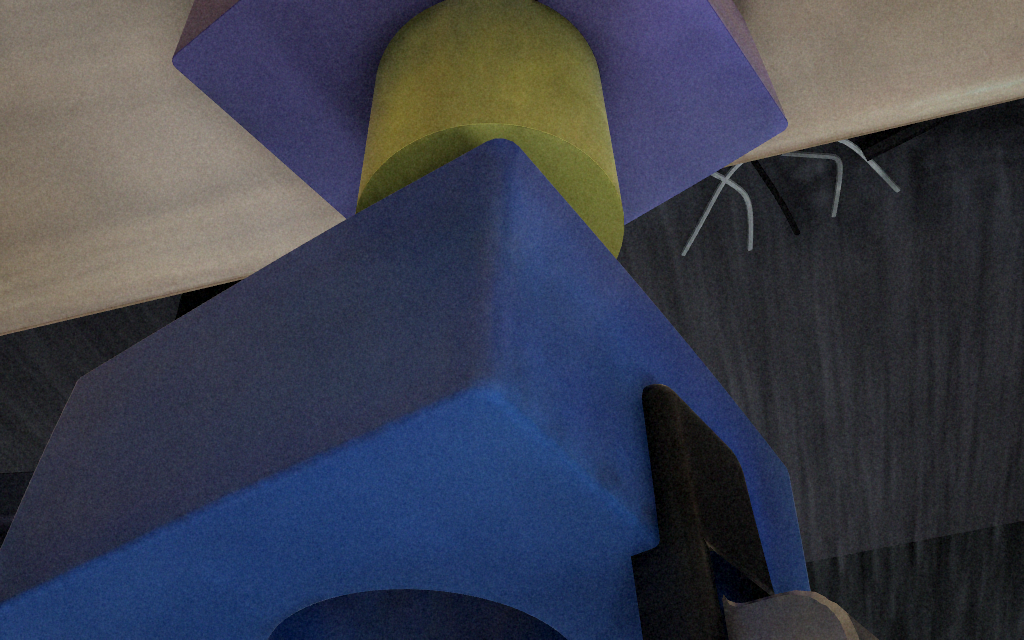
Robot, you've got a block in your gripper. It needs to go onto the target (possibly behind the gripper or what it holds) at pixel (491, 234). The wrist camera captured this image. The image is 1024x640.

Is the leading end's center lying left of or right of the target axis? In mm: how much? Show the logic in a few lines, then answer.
Leading end at (446, 429), target at (491, 234)
Gap along the axis ≈ 17.4 mm
Pushed straight on, it lands at (446, 344)
Its miss has a component of 47.9 px left
Scale that way ≈ 6.67 px/mm
Offset = 47.9 / 6.67 = 7.2 mm
So: 7.2 mm left
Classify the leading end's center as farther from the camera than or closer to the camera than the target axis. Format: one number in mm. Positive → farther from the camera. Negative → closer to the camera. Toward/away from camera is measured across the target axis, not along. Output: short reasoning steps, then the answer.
Leading end at (446, 429), target at (491, 234)
Gap along the axis ≈ 17.4 mm
Pushed straight on, it lands at (446, 344)
Its miss has a component of 108.4 px farther from the camera
Scale that way ≈ 4.88 px/mm
Offset = 108.4 / 4.88 = 22.2 mm
So: 22.2
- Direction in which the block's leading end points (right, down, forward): [0.03, -0.70, 0.72]
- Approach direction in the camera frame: [-0.05, -0.70, 0.71]
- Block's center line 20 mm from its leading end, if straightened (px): (447, 547)
